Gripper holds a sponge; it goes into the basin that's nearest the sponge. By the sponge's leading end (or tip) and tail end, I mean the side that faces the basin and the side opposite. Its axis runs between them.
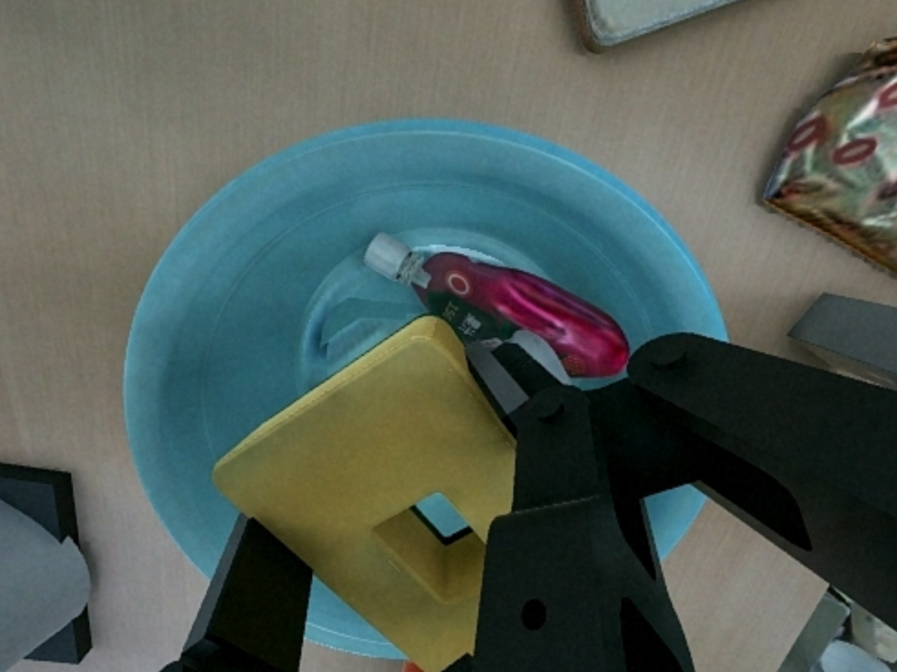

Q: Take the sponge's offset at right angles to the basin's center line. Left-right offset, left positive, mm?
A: -3 mm
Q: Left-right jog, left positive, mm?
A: 3 mm
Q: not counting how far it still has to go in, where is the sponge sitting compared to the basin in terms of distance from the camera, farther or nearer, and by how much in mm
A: nearer, 11 mm
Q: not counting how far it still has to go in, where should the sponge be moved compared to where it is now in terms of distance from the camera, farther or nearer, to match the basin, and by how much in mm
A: farther, 11 mm
